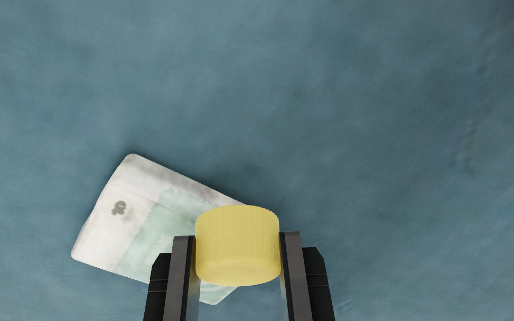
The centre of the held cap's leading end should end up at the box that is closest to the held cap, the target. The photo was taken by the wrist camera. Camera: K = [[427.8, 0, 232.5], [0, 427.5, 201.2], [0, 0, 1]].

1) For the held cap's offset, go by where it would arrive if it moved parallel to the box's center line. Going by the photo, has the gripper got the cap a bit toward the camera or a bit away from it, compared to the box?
A bit toward the camera, 30 mm.
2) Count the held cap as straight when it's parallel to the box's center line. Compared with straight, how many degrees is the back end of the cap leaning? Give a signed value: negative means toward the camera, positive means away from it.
+20.0°
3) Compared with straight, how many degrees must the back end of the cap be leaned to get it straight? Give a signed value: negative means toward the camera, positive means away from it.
-20.0°
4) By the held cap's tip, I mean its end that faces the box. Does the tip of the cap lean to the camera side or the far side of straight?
It leans to the camera side, by 20.0°.
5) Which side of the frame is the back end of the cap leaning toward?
Right
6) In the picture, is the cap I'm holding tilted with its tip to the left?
Yes
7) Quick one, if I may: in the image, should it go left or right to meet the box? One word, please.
left
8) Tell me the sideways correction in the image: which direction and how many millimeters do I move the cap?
Left, 25 mm
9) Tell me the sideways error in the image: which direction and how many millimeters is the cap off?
Right, 25 mm
